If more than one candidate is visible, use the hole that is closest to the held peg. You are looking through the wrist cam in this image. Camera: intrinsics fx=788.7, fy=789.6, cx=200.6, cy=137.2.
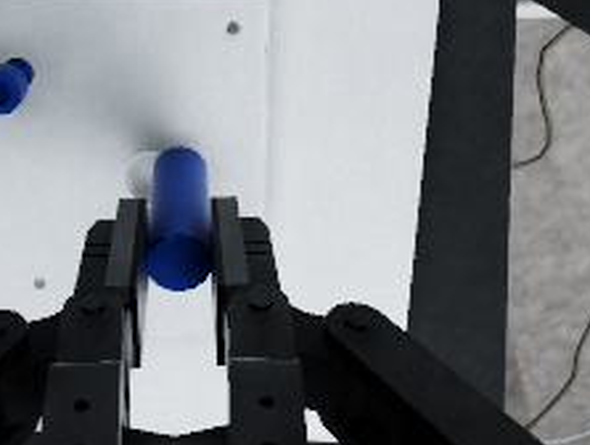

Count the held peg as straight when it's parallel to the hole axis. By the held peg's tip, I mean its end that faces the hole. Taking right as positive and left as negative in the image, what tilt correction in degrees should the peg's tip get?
5.0°
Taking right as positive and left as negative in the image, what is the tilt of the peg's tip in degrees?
-5.0°
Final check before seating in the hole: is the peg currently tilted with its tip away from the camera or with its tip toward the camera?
It is tilted with its tip 2.0° toward the camera.
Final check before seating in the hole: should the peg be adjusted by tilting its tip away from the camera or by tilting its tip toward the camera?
It should be adjusted by tilting its tip 2.0° away from the camera.
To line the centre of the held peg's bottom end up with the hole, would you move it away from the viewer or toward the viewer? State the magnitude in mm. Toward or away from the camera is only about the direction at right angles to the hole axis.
Away, 5.9 mm
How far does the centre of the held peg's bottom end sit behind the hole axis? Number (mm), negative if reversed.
-5.9
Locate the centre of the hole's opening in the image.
[152, 178]
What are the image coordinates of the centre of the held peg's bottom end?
[180, 170]
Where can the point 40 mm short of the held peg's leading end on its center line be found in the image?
[179, 243]
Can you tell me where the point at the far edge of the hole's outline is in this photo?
[146, 203]
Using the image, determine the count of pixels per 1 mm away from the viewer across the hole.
3.1
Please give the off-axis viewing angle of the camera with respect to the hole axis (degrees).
25.0 degrees
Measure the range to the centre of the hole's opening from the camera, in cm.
23.6 cm
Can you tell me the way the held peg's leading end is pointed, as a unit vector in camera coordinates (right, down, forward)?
[-0.02, -0.41, 0.91]
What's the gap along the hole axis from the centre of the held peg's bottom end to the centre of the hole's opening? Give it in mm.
3.3 mm
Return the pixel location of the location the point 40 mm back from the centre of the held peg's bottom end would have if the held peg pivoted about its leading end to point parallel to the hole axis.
[166, 236]
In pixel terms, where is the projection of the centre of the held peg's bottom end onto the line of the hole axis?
[151, 182]
